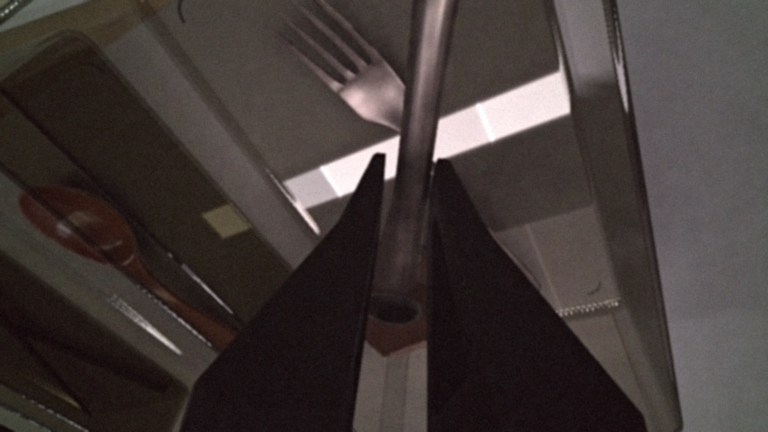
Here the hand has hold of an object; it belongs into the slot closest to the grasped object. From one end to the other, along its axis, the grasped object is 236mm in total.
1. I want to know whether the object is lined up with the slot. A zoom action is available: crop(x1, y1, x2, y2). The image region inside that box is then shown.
crop(270, 140, 470, 340)
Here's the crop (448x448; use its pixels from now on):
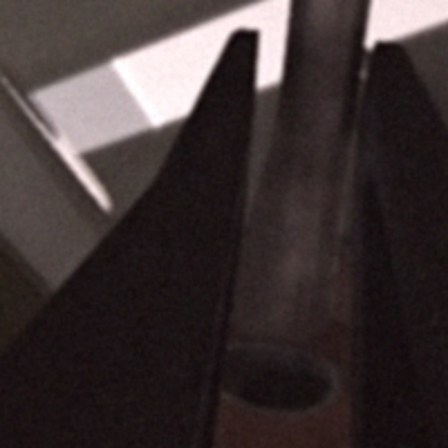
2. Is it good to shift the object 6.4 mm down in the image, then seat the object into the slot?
No. Swing the object's tail end 10 degrees left and 22 degrees down in the image, pivoting on its leading end. Then make that move, and push it straight in.
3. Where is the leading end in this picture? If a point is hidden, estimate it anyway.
(272, 337)
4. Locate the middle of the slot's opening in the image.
(270, 378)
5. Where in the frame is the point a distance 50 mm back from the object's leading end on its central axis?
(297, 142)
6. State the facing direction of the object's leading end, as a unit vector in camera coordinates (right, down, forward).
[-0.05, 0.65, 0.76]
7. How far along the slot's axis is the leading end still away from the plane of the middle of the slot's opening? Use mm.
Unclear from nearly end-on: probably 0 to 8 mm. A look from the side would settle it.
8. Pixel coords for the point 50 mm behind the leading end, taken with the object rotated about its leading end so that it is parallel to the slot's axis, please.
(223, 276)
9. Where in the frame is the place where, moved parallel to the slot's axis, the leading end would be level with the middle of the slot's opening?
(276, 342)
